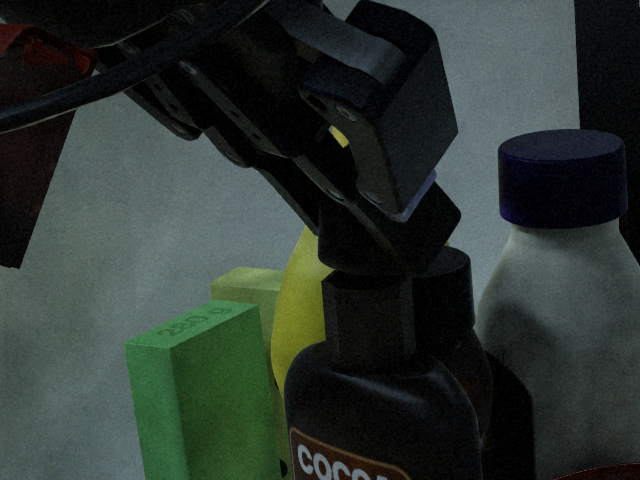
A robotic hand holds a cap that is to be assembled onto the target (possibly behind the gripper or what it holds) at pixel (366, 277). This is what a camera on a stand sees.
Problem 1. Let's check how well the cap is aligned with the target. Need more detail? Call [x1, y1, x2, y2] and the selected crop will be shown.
[290, 140, 490, 340]
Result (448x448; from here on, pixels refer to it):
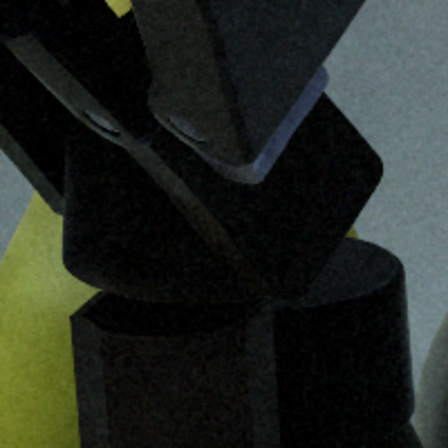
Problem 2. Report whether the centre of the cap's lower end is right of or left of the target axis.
right
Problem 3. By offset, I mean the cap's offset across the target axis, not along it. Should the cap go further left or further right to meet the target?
left
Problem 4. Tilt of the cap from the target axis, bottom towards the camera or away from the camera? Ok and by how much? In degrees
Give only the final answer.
away, 2 deg
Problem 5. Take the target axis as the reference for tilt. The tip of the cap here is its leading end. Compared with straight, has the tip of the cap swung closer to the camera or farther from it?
farther
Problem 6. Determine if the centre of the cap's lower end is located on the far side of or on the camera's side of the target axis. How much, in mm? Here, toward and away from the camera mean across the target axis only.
camera's side, 3.3 mm
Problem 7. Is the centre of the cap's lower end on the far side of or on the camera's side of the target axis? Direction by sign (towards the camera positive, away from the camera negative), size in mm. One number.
3.3
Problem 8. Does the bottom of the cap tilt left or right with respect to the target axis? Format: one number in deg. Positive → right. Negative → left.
-6
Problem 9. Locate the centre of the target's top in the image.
(171, 308)
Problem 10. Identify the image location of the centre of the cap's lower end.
(183, 264)
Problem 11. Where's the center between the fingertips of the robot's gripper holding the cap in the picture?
(224, 197)
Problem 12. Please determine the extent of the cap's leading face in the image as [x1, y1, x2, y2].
[61, 225, 305, 305]
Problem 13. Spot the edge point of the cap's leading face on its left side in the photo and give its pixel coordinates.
(61, 260)
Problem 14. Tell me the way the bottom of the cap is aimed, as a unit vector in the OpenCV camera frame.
[-0.04, 0.94, 0.33]
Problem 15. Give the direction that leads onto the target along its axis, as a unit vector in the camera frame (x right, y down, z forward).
[0.08, 0.95, 0.30]
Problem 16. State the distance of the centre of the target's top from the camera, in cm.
56.2 cm
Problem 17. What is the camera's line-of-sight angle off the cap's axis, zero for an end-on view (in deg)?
71 deg
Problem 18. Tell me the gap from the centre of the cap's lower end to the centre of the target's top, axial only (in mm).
6.7 mm
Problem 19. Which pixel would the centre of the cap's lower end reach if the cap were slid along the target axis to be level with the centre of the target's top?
(187, 315)
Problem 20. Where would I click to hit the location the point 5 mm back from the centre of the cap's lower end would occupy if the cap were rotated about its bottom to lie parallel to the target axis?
(180, 226)
